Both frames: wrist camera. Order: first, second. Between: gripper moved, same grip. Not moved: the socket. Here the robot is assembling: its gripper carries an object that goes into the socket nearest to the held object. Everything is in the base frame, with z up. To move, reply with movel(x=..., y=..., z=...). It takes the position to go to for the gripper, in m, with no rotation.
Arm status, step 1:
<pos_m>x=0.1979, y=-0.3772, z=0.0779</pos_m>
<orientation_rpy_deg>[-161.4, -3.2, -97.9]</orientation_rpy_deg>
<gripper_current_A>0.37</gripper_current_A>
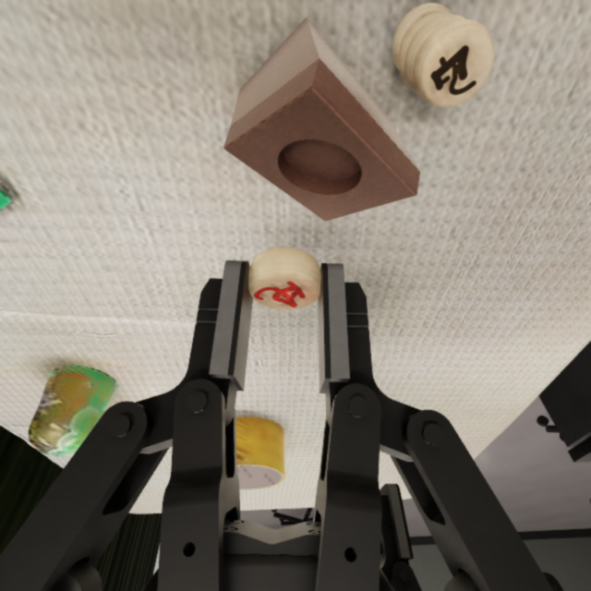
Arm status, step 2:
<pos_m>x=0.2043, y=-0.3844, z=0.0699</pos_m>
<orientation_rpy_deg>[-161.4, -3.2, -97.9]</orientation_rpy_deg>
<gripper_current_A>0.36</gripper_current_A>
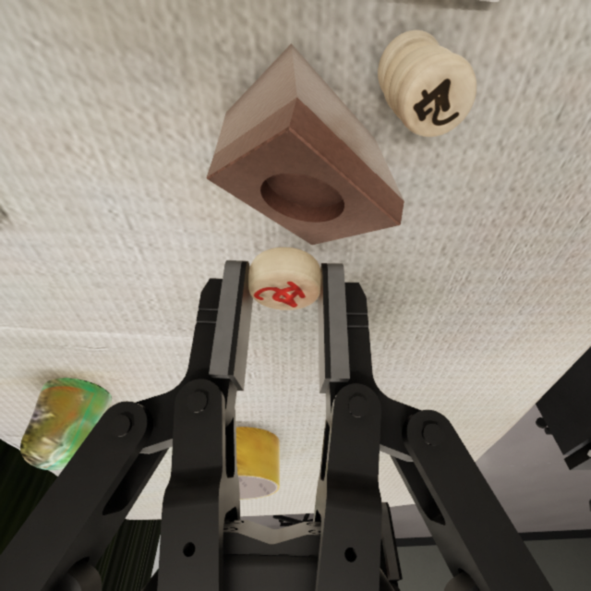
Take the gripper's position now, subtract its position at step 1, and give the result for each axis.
x=0.0064, y=-0.0072, z=-0.0080
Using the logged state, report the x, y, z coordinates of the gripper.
x=0.2043, y=-0.3844, z=0.0699
